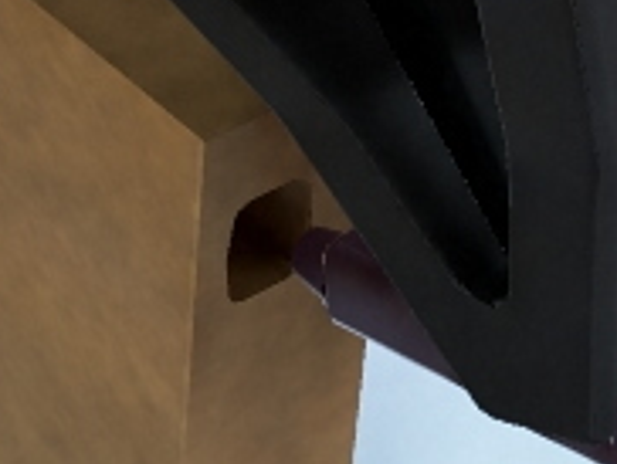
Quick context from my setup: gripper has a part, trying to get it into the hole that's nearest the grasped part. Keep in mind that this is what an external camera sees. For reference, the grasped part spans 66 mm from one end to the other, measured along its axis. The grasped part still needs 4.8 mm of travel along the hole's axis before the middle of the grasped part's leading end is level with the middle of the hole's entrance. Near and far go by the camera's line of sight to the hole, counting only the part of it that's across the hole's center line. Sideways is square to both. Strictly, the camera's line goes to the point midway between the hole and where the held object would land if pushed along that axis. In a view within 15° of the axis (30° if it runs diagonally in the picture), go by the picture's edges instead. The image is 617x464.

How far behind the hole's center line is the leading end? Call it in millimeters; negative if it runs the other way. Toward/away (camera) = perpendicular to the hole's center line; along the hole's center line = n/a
-0.9
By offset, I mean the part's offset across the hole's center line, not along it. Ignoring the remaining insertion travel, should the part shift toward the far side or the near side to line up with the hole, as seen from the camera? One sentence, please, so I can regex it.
It should shift toward the far side.
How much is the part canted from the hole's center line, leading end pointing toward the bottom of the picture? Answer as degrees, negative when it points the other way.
+11
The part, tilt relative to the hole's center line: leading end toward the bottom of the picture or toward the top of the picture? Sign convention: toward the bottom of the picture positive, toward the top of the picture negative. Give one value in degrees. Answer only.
+11
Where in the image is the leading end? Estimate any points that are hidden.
[310, 250]
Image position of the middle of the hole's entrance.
[269, 240]
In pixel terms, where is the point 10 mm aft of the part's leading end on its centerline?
[389, 290]
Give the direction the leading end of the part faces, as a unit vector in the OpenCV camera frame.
[-0.70, -0.36, 0.61]
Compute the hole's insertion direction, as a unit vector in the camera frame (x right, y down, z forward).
[-0.62, -0.53, 0.58]
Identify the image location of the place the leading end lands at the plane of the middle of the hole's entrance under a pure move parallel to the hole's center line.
[277, 223]
